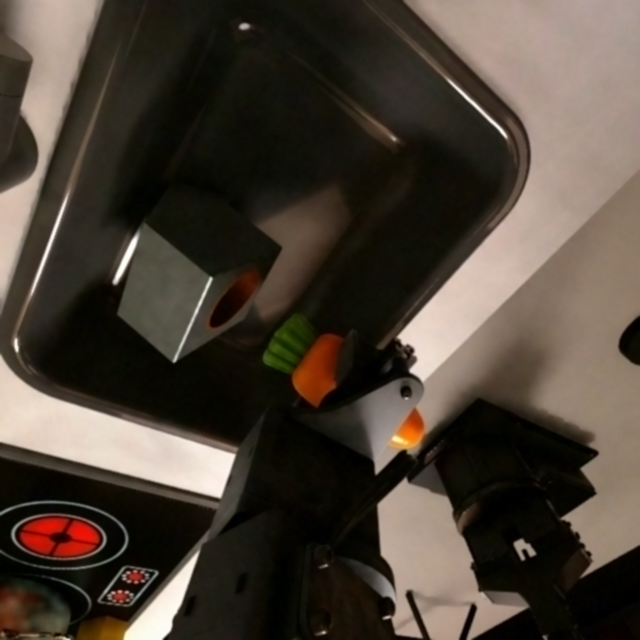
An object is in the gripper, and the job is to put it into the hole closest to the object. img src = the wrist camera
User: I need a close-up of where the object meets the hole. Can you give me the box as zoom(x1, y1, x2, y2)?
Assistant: zoom(140, 180, 470, 510)
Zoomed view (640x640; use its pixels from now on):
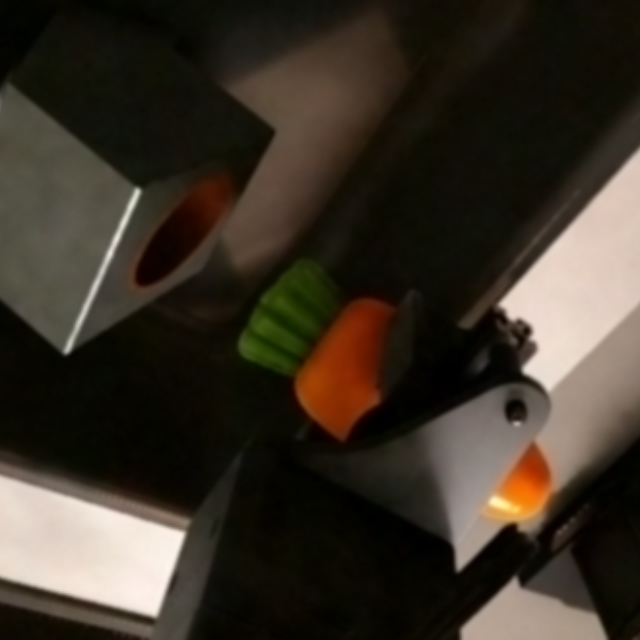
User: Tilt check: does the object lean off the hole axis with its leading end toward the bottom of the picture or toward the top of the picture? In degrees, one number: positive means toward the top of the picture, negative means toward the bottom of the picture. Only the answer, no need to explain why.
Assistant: -3
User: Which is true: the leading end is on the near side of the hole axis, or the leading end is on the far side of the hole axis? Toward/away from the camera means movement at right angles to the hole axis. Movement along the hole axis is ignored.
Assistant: far side
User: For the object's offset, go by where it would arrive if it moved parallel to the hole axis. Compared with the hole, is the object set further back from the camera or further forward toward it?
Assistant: Further back
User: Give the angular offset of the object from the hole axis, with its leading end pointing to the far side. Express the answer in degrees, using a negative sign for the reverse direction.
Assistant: -4
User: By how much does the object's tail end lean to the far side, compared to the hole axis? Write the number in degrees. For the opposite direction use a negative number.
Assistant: +4
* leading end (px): (262, 295)
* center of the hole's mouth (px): (184, 233)
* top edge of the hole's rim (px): (229, 180)
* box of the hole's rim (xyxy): [134, 177, 230, 286]
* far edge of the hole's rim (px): (199, 245)
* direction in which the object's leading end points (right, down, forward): [-0.81, -0.59, 0.05]
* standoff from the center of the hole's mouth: 26 mm
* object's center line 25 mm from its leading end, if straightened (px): (334, 354)
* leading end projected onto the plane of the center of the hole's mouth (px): (189, 235)
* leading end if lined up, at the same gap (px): (259, 294)
